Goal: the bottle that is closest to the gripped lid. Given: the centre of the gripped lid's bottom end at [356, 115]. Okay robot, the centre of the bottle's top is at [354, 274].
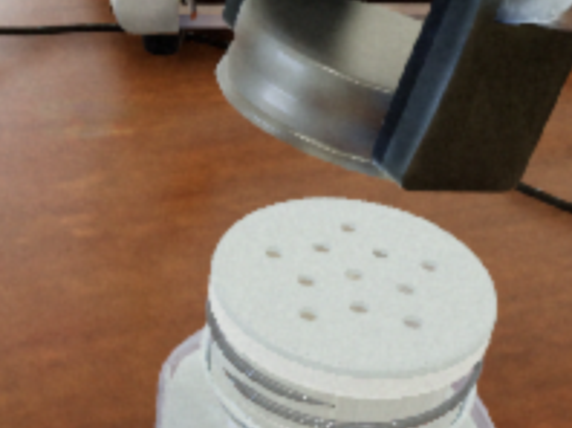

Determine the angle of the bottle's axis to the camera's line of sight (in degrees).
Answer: 54
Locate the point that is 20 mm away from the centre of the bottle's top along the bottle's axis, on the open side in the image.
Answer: [379, 148]
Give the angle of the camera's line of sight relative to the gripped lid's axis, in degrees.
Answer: 71
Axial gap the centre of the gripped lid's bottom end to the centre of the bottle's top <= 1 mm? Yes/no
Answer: no
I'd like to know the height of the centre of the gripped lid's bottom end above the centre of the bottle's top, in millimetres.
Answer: 10.7
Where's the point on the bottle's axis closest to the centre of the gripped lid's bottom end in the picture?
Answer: [367, 209]
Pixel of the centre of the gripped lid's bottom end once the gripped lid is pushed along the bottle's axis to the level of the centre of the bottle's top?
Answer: [345, 175]
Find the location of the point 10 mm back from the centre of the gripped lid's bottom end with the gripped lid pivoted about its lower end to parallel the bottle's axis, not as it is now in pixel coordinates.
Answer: [367, 55]
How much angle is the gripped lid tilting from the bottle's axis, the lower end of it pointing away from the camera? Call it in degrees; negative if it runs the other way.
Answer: -8
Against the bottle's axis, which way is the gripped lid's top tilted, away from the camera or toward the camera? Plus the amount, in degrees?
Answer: 8 degrees away
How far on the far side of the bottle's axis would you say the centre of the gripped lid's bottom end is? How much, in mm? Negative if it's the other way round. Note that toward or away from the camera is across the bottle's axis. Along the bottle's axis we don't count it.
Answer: 26.0
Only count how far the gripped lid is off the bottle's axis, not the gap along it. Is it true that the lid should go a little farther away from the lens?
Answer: No
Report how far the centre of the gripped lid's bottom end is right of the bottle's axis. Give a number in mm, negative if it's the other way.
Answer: -4.0
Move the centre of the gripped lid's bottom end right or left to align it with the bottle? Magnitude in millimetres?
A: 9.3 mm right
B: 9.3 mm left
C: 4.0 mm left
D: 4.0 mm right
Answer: D
